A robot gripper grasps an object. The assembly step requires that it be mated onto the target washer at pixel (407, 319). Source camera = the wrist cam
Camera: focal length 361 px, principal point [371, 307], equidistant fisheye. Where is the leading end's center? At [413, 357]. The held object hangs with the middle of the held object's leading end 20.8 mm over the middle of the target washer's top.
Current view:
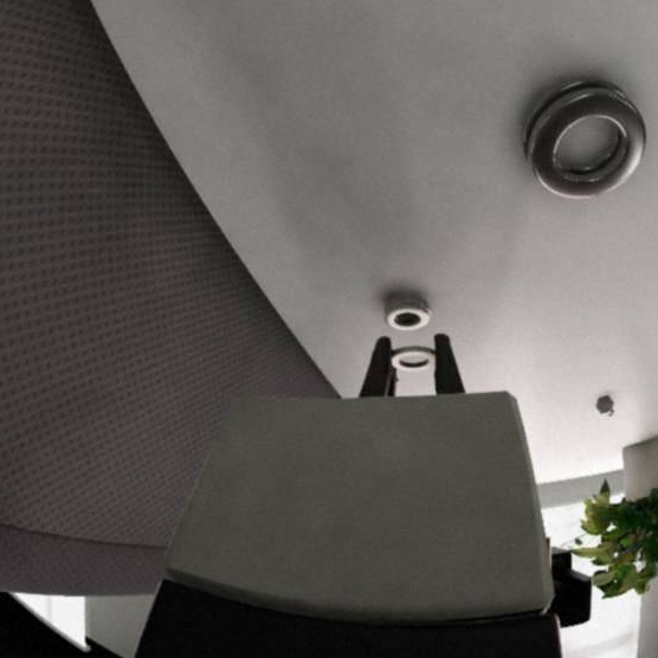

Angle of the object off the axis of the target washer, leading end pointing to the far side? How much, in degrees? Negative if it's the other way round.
1
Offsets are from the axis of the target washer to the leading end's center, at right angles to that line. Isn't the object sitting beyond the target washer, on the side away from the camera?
No
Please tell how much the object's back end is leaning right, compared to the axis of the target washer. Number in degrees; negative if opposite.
0
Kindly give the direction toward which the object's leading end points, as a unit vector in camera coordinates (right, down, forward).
[0.04, -0.85, 0.53]
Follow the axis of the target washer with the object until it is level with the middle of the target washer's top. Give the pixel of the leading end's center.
[412, 310]
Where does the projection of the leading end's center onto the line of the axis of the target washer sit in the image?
[407, 364]
